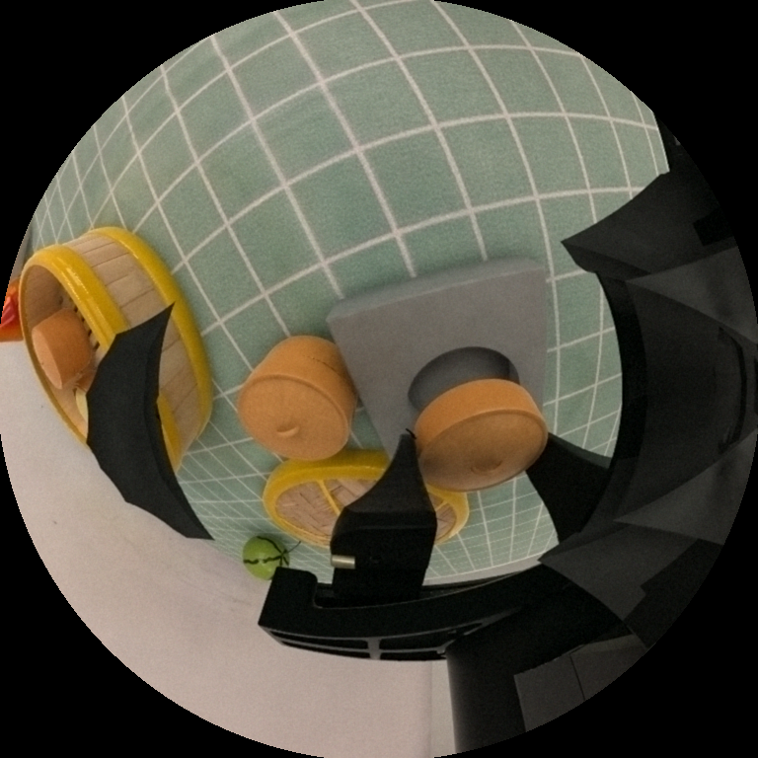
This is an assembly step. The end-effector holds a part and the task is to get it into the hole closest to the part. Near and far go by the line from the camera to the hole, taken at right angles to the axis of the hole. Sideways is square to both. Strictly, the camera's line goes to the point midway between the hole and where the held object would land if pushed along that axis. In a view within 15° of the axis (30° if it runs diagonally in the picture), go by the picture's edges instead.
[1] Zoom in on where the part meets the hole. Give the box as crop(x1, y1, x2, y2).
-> crop(360, 310, 570, 520)
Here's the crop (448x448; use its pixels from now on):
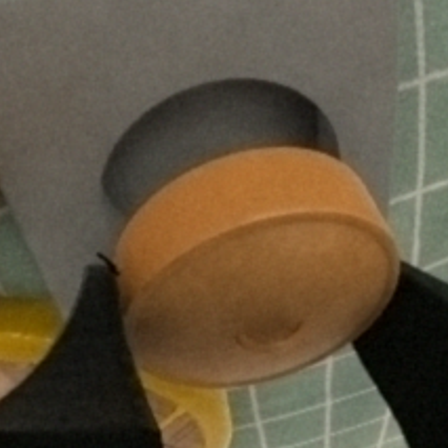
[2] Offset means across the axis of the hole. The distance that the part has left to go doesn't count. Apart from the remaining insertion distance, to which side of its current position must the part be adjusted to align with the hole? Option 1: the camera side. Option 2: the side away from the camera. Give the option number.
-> 1
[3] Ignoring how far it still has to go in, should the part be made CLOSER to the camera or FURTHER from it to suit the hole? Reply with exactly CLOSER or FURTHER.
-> CLOSER
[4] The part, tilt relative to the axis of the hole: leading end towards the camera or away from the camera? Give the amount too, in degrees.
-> towards, 2.9 deg
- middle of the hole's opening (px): [224, 190]
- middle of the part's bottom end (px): [247, 254]
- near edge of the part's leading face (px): [215, 159]
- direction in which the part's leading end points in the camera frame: [0.02, -0.61, 0.80]
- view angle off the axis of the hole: 41.8 deg
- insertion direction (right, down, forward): [0.04, -0.57, 0.82]
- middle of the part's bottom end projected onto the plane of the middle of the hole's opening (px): [229, 201]
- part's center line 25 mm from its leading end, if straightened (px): [274, 343]
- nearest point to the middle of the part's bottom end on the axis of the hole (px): [241, 244]
